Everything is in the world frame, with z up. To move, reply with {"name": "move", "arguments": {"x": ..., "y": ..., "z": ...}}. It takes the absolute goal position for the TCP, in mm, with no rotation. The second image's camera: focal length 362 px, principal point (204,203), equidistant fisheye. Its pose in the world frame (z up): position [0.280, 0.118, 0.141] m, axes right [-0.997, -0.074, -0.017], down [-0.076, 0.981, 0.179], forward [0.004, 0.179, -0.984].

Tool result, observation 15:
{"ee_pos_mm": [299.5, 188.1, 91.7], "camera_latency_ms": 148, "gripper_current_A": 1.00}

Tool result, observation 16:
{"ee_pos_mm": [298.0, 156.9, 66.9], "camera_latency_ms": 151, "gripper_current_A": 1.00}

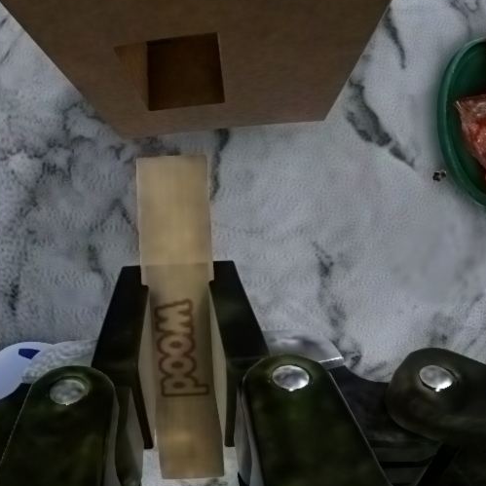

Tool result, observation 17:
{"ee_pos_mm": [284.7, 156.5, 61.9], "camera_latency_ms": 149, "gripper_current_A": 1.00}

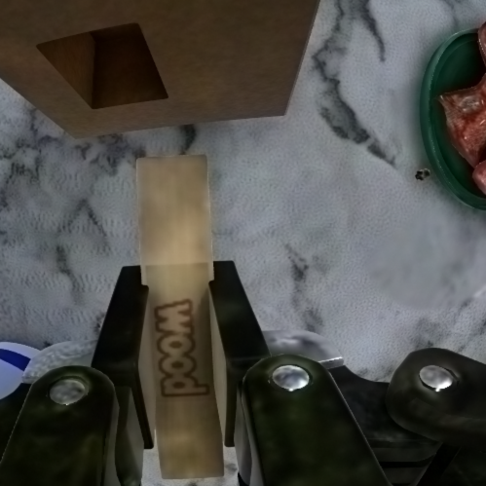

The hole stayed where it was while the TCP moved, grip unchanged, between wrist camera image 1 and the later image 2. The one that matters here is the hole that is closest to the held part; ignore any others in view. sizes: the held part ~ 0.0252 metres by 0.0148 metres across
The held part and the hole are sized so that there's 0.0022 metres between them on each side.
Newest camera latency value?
149 ms
